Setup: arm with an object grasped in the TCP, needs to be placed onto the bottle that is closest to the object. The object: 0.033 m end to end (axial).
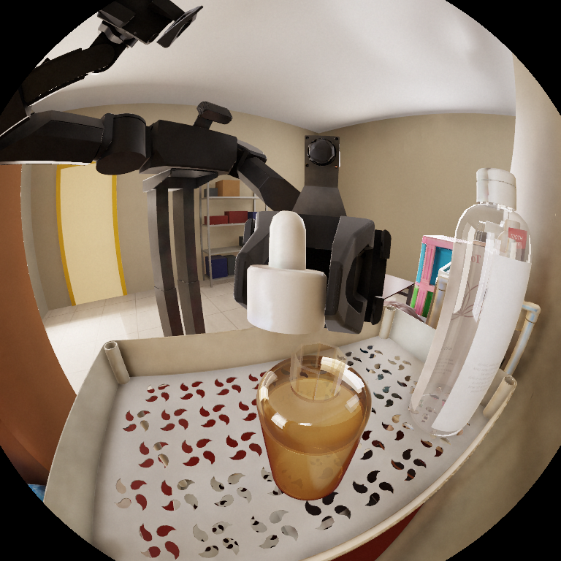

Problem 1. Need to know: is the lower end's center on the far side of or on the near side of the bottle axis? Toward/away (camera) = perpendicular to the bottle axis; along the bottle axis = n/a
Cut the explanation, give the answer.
Near side

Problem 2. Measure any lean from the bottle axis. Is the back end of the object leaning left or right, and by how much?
Right, 3°

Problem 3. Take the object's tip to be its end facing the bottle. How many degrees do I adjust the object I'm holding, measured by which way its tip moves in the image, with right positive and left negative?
3°

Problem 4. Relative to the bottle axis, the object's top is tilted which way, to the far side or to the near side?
Far side

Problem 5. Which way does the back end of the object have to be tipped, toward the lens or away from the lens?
Toward the lens

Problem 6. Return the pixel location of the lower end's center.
[285, 320]

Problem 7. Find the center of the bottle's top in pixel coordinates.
[319, 356]

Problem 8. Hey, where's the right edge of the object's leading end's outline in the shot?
[324, 324]

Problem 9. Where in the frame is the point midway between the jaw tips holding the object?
[284, 283]

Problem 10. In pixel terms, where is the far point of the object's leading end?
[289, 310]

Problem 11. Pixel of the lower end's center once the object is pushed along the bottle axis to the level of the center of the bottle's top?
[284, 358]
